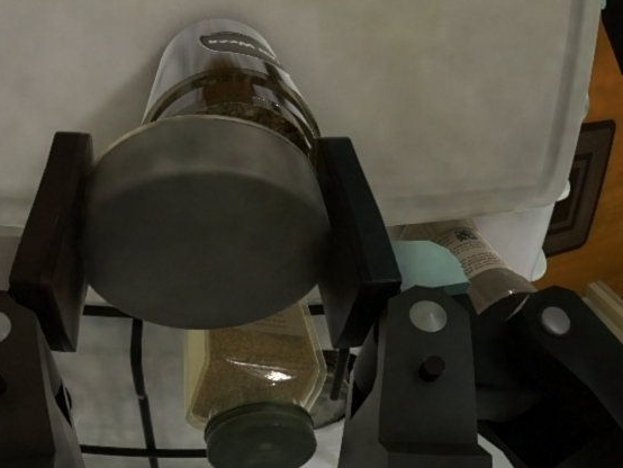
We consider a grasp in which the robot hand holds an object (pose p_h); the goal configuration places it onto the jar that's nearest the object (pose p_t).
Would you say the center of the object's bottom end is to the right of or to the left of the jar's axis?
left
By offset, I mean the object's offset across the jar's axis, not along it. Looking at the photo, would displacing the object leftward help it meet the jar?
No
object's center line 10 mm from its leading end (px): (204, 250)
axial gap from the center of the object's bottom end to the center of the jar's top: 10 mm
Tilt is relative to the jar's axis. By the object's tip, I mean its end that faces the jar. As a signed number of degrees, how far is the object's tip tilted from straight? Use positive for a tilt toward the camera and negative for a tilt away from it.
+15.6°
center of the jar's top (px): (233, 185)
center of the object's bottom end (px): (202, 210)
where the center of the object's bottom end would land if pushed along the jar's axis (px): (201, 186)
